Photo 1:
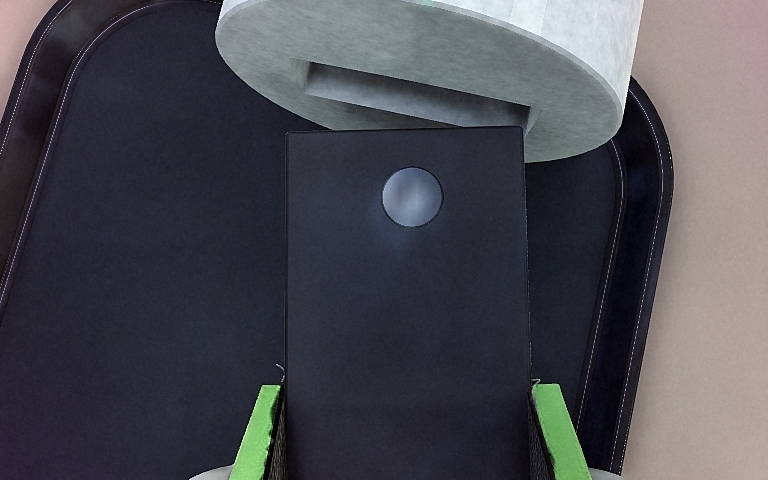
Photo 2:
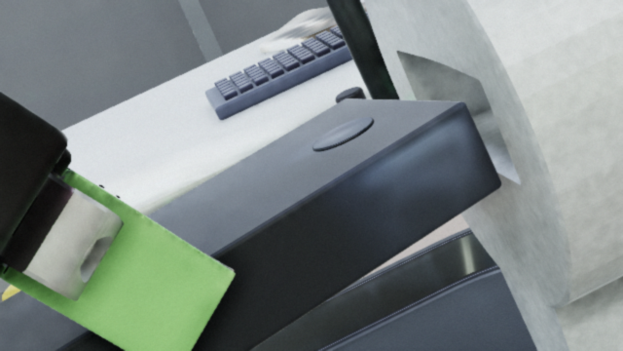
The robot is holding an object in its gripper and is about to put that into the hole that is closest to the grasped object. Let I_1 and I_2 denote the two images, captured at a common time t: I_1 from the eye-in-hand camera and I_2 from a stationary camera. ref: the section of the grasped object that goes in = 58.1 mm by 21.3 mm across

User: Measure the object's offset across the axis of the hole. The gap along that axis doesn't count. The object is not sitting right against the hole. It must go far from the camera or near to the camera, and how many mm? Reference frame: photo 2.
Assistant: Near to the camera, by 1.1 mm.
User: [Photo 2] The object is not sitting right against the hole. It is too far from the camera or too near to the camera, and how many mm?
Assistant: Too far from the camera, by 1.1 mm.
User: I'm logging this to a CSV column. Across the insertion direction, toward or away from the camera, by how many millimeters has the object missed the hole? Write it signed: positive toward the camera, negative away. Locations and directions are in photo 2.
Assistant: -1.1
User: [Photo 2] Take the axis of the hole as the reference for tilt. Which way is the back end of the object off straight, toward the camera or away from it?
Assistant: Toward the camera, by 12.4°.
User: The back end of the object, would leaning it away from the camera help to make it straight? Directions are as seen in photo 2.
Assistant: Yes
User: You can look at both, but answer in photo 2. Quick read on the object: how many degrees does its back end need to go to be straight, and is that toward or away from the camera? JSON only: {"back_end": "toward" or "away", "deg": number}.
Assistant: {"back_end": "away", "deg": 12.4}
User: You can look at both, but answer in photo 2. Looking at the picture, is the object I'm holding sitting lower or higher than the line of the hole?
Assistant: lower
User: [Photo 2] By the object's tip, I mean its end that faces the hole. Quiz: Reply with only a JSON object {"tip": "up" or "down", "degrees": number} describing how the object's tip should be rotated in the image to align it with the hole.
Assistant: {"tip": "down", "degrees": 5.3}
